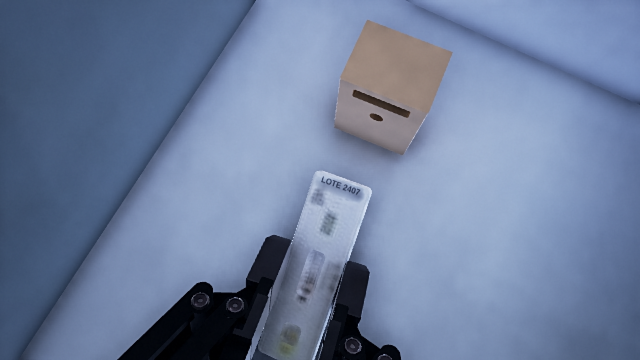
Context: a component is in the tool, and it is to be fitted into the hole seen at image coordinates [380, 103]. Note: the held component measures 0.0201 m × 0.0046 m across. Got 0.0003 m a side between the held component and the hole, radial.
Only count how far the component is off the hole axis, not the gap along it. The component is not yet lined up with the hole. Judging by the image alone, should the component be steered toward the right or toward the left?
Toward the right
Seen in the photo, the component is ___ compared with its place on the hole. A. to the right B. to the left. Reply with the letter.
B
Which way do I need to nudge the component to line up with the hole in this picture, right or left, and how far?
Right, 1.2 mm
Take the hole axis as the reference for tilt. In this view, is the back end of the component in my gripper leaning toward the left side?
No
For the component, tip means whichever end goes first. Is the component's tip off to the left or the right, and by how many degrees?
The left, 5°
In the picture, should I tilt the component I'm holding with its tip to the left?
No
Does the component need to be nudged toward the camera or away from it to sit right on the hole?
Toward it
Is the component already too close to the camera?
No
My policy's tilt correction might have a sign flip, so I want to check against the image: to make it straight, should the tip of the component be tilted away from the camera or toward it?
The tip should be tilted away from the camera.
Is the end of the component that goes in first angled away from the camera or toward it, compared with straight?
toward
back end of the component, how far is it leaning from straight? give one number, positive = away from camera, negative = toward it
+22°
